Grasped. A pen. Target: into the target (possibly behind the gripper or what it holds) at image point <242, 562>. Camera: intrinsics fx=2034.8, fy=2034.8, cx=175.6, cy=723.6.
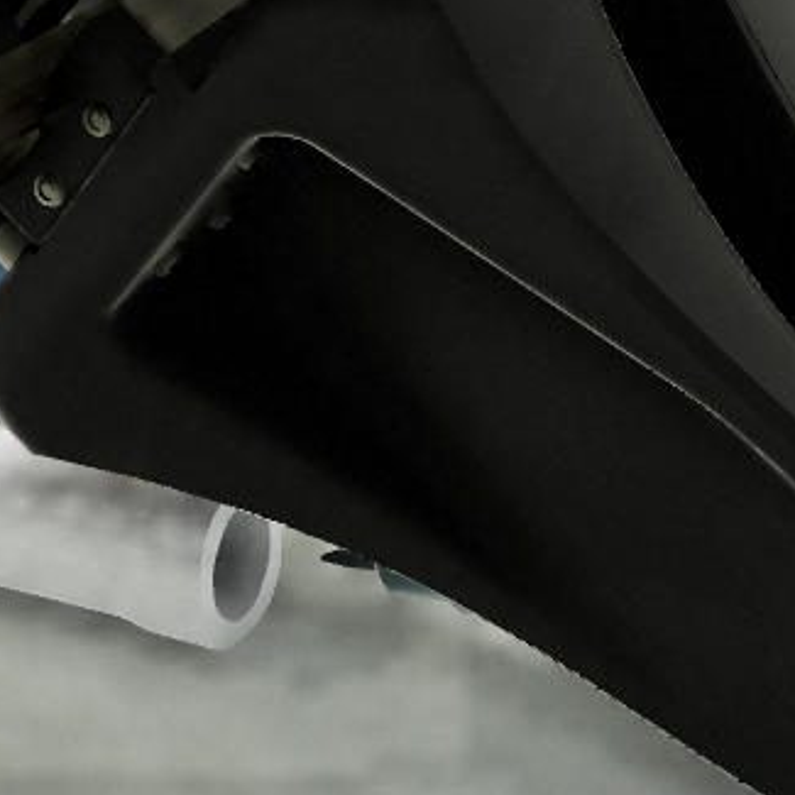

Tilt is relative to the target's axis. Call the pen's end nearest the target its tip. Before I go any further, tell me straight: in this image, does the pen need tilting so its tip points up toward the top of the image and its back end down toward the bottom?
Yes
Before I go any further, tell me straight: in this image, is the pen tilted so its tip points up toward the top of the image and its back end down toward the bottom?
No
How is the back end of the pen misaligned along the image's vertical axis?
Tilted up
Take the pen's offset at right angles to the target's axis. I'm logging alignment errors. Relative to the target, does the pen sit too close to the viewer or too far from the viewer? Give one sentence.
It sits too close to the viewer.
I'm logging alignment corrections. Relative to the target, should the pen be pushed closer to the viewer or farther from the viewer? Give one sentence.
It should be pushed farther from the viewer.
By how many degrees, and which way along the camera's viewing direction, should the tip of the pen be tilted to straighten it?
8° toward the camera
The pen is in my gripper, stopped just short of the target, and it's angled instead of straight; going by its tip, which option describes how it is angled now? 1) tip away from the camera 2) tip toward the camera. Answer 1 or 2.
1
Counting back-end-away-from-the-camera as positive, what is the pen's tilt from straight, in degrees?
-8 degrees
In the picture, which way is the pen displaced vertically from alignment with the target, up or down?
Up
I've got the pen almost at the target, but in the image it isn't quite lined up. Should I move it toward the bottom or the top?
bottom
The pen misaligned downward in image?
No
